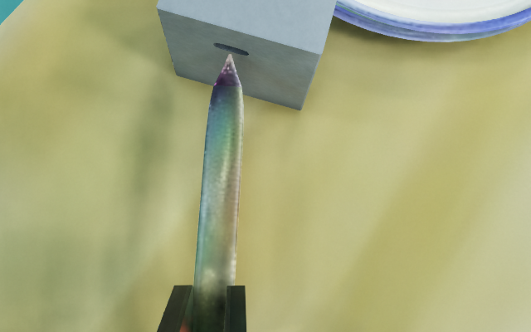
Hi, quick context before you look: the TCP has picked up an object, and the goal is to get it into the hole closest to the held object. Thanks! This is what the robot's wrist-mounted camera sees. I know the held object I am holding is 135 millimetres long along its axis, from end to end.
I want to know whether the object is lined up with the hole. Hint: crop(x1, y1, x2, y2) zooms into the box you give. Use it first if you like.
crop(100, 10, 280, 190)
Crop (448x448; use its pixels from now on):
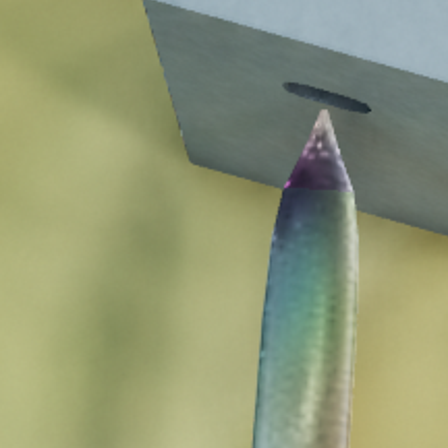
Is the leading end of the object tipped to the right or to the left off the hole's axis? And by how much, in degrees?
Left, 13 degrees
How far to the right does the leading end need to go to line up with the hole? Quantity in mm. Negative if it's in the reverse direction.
-0.3
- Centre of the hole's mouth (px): [326, 97]
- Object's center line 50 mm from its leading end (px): [302, 394]
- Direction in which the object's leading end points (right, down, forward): [0.05, -0.97, 0.24]
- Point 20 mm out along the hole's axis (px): [291, 201]
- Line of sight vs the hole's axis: 62 degrees
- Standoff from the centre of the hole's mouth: 1.7 mm
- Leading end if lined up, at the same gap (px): [323, 106]
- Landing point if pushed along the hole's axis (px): [327, 100]
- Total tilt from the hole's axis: 13 degrees
